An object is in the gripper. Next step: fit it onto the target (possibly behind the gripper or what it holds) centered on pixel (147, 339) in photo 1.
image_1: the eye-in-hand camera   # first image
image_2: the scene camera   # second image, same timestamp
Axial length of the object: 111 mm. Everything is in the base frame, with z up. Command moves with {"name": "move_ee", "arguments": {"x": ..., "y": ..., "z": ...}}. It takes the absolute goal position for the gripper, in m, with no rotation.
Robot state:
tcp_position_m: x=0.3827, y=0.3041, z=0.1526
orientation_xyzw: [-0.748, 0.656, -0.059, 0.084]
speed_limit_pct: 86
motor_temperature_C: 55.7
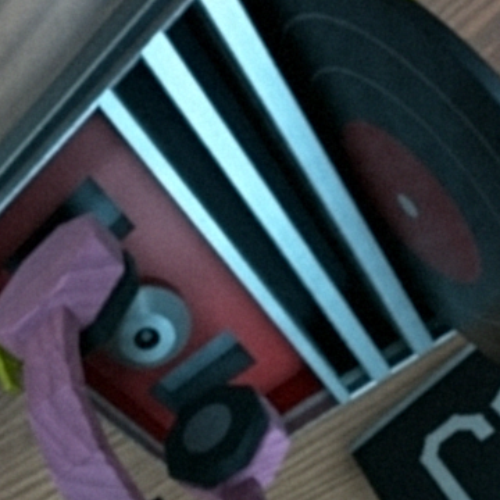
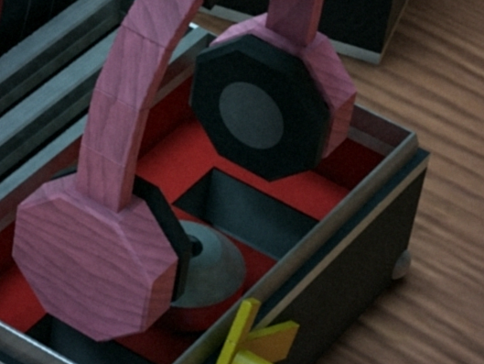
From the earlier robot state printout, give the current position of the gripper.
x=0.3827, y=0.3041, z=0.1526
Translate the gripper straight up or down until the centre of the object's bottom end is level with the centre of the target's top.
{"name": "move_ee", "arguments": {"x": 0.3827, "y": 0.3041, "z": 0.1441}}
